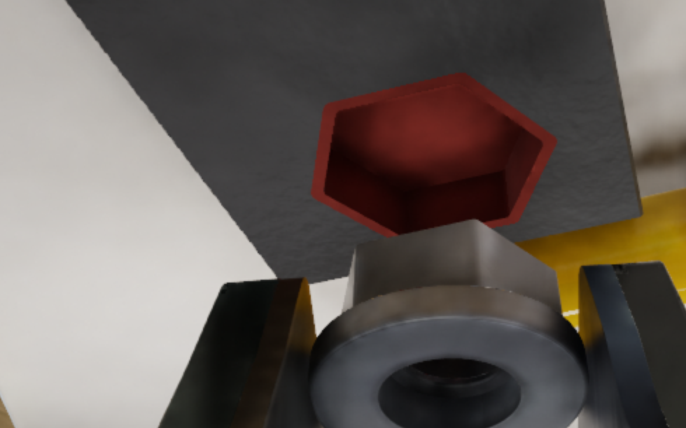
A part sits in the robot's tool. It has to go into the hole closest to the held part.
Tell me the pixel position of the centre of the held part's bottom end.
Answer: (444, 291)

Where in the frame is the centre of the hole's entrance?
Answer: (429, 168)

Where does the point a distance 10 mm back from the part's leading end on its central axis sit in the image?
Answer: (448, 381)

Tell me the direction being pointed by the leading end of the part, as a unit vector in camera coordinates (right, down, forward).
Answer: [-0.06, -0.75, 0.66]

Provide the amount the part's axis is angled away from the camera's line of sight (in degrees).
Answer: 51°

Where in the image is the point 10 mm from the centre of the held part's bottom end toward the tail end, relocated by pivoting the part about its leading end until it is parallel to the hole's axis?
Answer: (450, 387)

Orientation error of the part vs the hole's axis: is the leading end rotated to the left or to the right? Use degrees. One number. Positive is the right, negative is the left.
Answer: 1

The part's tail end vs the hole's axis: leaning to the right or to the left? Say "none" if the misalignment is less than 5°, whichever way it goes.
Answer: none

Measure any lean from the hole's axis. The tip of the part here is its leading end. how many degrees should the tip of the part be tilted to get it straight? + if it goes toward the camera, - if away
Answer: +5°

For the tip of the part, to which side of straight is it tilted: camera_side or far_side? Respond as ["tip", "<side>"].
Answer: ["tip", "far_side"]

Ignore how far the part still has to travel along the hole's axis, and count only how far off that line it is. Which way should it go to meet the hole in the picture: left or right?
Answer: Left

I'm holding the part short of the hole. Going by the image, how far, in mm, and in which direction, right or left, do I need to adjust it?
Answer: 0.9 mm, left

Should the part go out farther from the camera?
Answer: Yes

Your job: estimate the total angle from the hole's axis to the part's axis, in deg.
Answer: 5°
